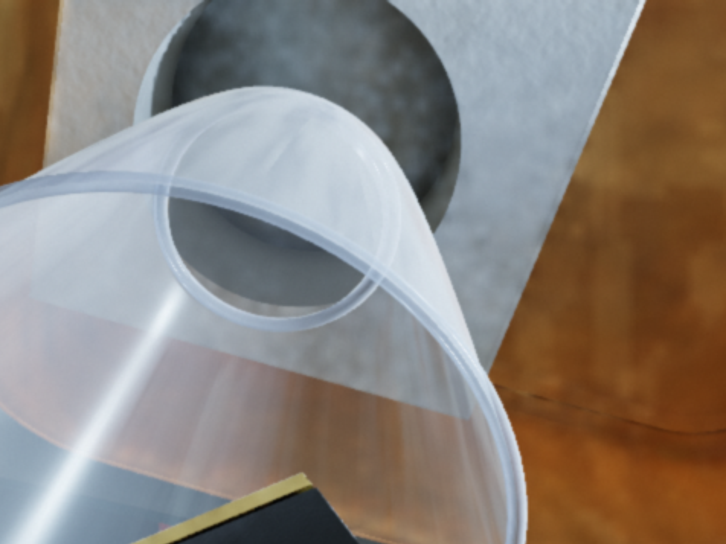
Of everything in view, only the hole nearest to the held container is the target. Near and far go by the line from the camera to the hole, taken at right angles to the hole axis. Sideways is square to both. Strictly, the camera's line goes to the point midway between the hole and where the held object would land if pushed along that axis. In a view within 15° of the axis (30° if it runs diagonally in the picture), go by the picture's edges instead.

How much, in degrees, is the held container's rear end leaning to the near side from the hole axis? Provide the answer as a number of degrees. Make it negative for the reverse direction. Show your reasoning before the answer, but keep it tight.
If it were straight, the held container would be seen about 20° from end-on
It's seen about 23° from end-on
Its rear end leans 23 - 20 = 3° to the far side, so its leading end points to the near side
Final answer: -3
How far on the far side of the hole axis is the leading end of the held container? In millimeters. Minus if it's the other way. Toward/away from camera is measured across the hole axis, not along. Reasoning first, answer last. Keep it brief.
Leading end at (275, 217), hole at (292, 154)
Gap along the axis ≈ 12.9 mm
Pushed straight in, it lands at (284, 197)
Its miss has a component of 42.1 px to the far side
Scale that way ≈ 4.8 px/mm
Offset = 42.1 / 4.8 = 8.8 mm
Final answer: +8.8
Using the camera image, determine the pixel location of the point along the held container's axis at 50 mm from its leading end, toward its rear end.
(228, 336)
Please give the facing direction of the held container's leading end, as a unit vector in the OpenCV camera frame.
[0.18, -0.56, 0.81]
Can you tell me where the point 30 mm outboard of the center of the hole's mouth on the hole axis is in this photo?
(271, 199)
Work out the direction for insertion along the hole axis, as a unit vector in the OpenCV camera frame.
[0.17, -0.52, 0.84]
